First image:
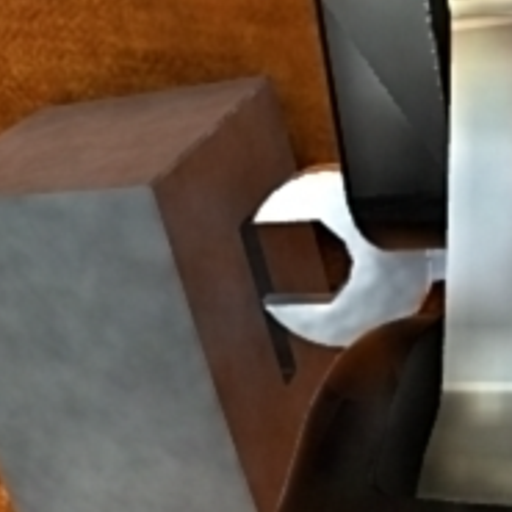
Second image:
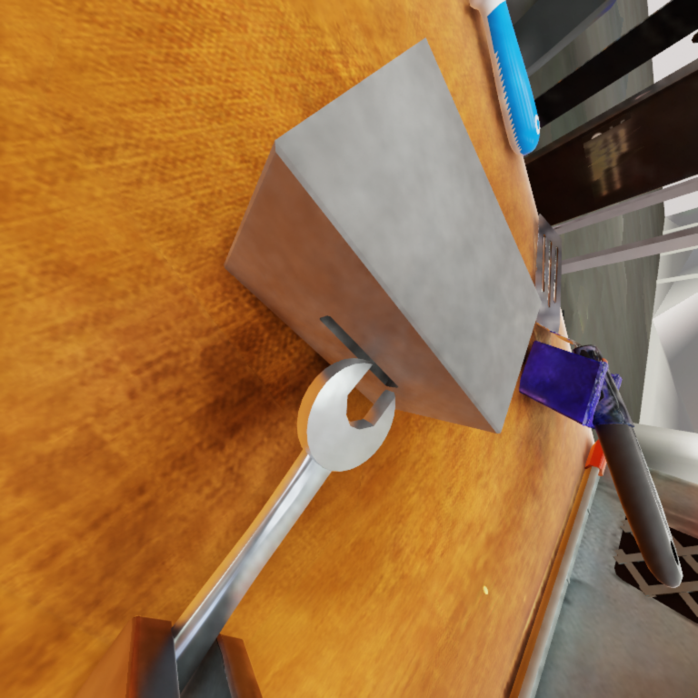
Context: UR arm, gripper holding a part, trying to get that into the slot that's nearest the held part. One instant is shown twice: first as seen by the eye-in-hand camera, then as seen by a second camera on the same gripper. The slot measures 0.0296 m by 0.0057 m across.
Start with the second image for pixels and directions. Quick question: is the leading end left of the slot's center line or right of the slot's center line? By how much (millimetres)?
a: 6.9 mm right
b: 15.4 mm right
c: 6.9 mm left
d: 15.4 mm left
a
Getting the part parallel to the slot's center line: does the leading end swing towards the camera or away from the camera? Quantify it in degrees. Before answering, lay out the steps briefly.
If it were straight, the part would be seen about 69° from end-on
It's seen about 72° from end-on
Its tail end leans 72 - 69 = 3° away from the camera, so its leading end points towards the camera
=> Away, 3°
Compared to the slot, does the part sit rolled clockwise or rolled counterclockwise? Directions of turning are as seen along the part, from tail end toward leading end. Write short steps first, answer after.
Across its leading end, its midline runs from (364, 355) to (393, 391)
Matched to the slot, that would run from (361, 354) to (396, 392)
So it's rolled about 9° clockwise
=> Clockwise
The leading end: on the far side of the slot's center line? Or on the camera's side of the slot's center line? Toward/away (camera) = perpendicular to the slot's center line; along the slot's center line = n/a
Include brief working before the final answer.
The second image: leading end at (379, 374), slot at (361, 355)
The first image: leading end at (257, 264), slot at (268, 301)
Let g be the gap along the axis, d the offset away from the second image's camera, and s the offset to the right in the second image
s ≈ 6.9 mm
In the second image it looks 1.6 mm out along the axis: 0.92 g + 0.39 d - 0.02 s = 1.6
In the first image it looks -6.0 mm across the axis (down is positive): -0.88 d - 0.48 s = -6.0
Solving: g = 0.6 mm, d = 3.1 mm
=> Far side
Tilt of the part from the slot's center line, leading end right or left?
Right
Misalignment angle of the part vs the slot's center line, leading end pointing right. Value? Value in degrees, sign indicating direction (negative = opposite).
+5
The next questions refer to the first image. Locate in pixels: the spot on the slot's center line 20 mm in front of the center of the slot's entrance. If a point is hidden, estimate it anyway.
(388, 294)
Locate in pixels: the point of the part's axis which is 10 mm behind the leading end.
(319, 258)
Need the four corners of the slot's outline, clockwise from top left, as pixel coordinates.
(251, 211), (297, 370), (285, 388), (237, 226)
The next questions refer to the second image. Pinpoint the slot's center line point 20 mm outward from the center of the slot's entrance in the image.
(319, 420)
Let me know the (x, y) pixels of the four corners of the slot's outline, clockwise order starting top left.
(318, 318), (329, 315), (399, 388), (386, 386)
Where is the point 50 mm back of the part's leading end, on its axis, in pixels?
(248, 558)
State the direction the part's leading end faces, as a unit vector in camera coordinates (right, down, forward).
[0.59, -0.74, 0.31]
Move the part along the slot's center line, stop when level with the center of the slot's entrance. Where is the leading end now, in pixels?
(380, 372)
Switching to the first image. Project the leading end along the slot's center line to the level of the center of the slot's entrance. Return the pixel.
(253, 264)
